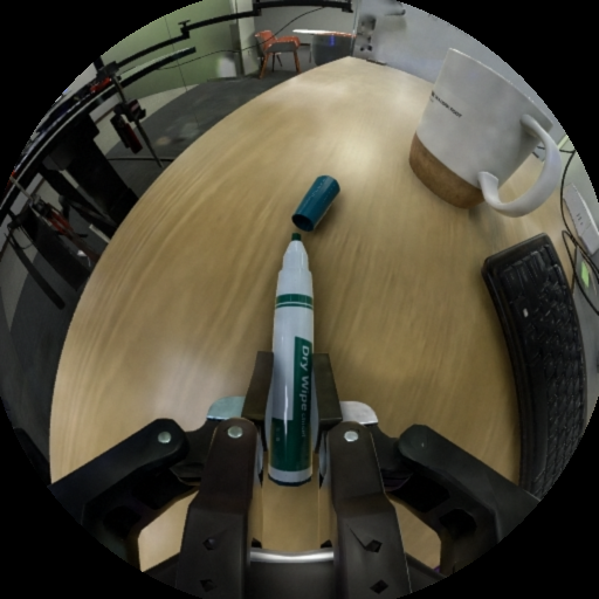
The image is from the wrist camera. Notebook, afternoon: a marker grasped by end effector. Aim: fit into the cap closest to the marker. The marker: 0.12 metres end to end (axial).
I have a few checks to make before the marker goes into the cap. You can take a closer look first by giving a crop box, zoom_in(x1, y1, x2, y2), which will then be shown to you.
zoom_in(220, 170, 340, 290)
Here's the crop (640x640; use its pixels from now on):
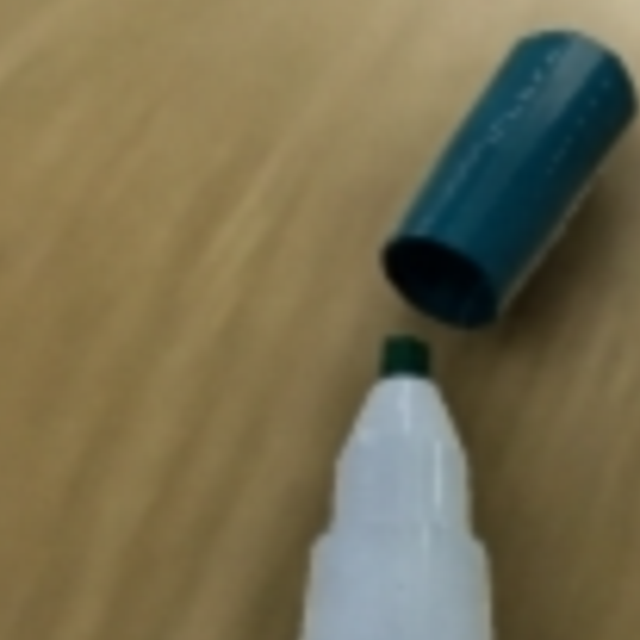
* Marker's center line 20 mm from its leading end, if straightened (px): x=301, y=491
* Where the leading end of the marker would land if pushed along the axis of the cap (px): x=437, y=279
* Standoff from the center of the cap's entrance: 7.9 mm
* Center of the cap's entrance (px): x=439, y=283
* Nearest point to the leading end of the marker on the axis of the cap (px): x=403, y=338
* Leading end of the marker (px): x=401, y=334

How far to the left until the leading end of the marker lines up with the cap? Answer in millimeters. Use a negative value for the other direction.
-0.4

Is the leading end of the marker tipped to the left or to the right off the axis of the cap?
Left

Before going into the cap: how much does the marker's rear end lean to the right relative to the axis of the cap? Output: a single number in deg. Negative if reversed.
+25
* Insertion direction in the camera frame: [0.46, -0.85, 0.28]
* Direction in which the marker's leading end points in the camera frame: [0.02, -0.95, 0.30]
